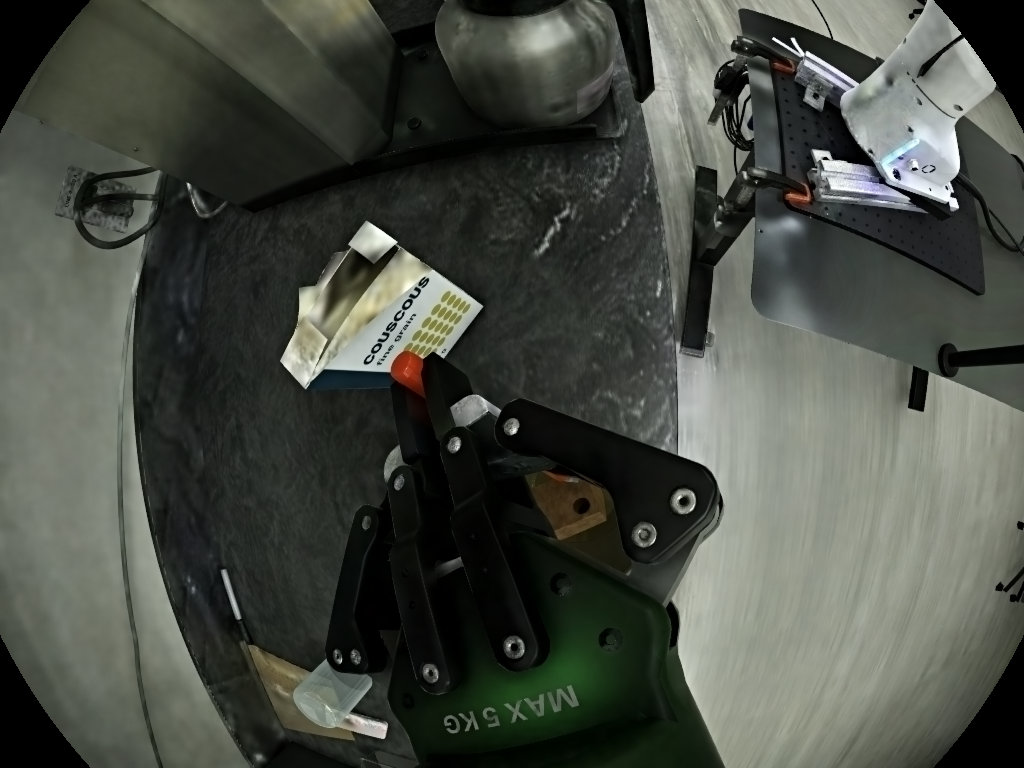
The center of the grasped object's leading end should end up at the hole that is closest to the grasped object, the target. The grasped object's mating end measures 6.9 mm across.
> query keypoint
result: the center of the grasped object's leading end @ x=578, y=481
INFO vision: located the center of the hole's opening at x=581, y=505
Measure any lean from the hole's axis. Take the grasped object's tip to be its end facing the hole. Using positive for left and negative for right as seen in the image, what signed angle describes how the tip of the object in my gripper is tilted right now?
-8.9°
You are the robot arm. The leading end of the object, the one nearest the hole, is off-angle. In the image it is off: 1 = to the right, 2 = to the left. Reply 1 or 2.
1
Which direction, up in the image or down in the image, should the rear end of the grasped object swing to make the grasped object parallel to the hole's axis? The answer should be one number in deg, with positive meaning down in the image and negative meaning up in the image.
-5.7
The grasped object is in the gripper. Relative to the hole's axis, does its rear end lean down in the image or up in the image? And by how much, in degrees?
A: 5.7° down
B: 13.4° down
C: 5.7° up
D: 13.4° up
A
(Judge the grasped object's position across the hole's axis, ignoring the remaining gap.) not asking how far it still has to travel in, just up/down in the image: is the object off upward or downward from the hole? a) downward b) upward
b
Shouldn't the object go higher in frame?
No
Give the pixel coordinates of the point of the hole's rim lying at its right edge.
x=589, y=504
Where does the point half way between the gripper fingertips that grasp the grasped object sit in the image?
x=428, y=378
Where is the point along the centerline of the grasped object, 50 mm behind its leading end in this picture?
x=538, y=456
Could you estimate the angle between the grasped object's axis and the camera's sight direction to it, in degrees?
29.9°
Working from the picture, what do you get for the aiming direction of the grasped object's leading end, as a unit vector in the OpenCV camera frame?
[0.55, 0.46, 0.69]
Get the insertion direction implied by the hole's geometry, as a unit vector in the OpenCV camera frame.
[0.42, 0.59, 0.69]
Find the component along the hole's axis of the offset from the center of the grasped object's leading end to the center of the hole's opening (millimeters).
28.6 mm
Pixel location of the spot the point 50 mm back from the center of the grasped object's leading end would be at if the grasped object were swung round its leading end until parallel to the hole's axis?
x=551, y=444
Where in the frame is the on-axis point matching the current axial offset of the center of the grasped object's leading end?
x=568, y=490
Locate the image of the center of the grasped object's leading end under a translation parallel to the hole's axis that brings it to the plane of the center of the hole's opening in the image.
x=590, y=498
